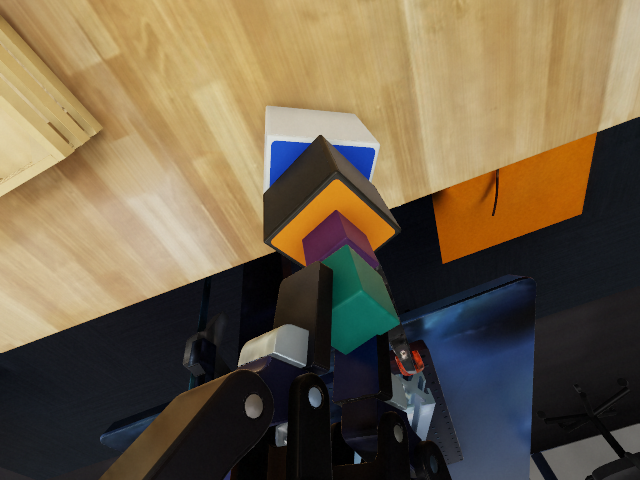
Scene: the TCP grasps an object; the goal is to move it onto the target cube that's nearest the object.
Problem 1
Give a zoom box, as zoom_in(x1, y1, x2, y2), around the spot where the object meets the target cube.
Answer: zoom_in(210, 130, 430, 350)
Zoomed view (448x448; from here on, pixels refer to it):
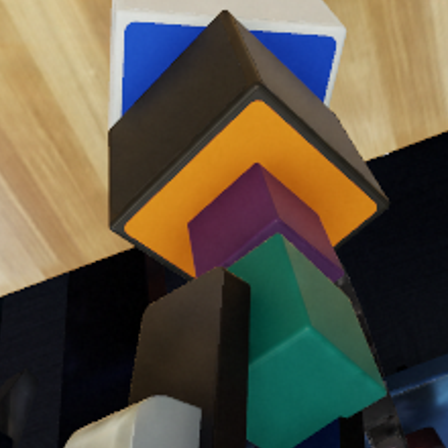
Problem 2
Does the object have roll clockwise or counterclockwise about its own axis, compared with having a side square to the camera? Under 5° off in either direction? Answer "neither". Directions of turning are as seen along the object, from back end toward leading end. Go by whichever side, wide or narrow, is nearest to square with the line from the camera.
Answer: Counterclockwise
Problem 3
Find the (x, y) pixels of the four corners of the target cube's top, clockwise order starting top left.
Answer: (195, 287), (277, 217), (347, 275), (267, 336)
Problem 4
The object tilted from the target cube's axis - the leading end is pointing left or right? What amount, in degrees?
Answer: Right, 1°
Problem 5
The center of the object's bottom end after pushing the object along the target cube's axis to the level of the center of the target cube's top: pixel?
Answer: (251, 249)
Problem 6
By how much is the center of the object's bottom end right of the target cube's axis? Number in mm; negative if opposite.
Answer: -2.5
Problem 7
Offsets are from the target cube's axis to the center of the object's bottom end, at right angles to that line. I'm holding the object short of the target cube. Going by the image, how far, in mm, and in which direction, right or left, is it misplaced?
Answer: 2.5 mm, left
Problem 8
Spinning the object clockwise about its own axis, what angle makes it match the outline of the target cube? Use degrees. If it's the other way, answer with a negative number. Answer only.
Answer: -4
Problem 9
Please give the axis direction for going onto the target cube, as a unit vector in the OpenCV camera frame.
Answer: [-0.14, -0.58, 0.80]
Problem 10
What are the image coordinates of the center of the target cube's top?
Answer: (272, 281)
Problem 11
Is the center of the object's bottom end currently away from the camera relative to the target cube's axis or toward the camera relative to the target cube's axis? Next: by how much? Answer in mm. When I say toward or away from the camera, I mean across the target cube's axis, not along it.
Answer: Toward, 10.9 mm
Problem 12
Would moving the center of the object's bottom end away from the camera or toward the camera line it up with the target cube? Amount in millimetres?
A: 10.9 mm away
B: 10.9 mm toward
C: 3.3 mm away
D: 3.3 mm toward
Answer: A
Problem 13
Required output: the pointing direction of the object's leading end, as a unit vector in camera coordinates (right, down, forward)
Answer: [-0.13, -0.60, 0.79]
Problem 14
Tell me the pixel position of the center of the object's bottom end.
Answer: (265, 299)
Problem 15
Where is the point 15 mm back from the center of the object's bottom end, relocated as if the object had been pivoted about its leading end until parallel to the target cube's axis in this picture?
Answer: (281, 354)
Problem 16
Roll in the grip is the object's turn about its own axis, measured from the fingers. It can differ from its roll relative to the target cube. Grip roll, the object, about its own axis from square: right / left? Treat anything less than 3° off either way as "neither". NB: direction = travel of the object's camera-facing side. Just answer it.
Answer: Right
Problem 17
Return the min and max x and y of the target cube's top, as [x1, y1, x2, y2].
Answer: [195, 217, 347, 336]
